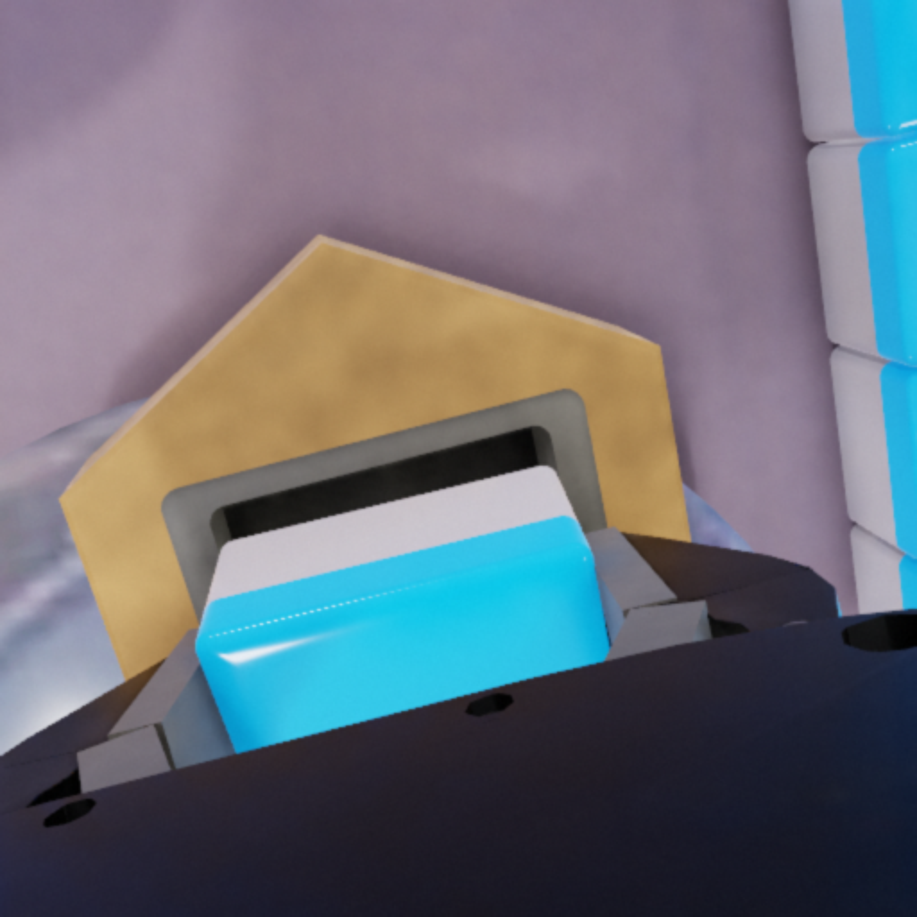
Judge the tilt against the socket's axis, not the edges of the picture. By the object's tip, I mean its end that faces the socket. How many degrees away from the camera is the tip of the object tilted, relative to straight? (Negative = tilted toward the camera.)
-6°
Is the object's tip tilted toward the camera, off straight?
Yes.
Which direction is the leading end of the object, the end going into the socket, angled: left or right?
right
